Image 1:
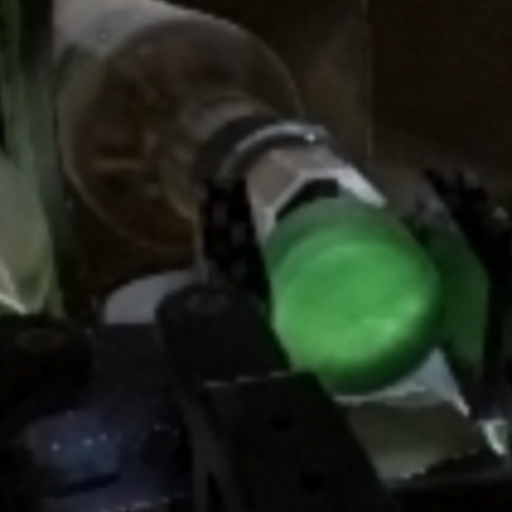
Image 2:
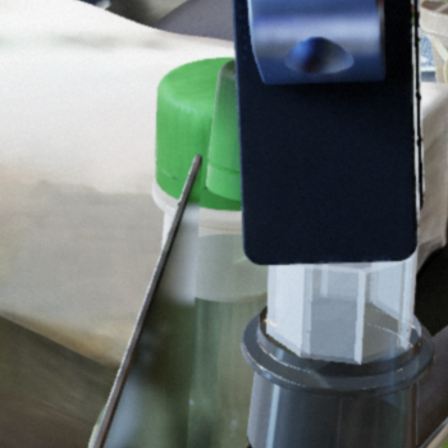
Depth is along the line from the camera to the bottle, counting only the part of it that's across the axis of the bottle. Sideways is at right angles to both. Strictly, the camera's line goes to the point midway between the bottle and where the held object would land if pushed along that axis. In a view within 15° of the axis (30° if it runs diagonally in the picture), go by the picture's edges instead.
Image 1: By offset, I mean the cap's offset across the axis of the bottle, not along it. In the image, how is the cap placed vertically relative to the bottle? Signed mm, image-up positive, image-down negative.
-4.9 mm
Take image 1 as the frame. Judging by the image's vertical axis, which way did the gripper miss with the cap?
Down
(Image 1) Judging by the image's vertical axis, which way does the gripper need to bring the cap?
Up
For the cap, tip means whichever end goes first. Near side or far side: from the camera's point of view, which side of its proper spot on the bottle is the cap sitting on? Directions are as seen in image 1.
Far side
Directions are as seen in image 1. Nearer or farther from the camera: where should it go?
nearer
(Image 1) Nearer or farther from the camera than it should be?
farther
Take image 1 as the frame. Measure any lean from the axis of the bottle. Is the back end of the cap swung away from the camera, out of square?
No
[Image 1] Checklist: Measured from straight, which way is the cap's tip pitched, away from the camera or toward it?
The tip is pitched 12.9° away from the camera.
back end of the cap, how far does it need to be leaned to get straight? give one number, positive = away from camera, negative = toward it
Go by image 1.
+12.9°
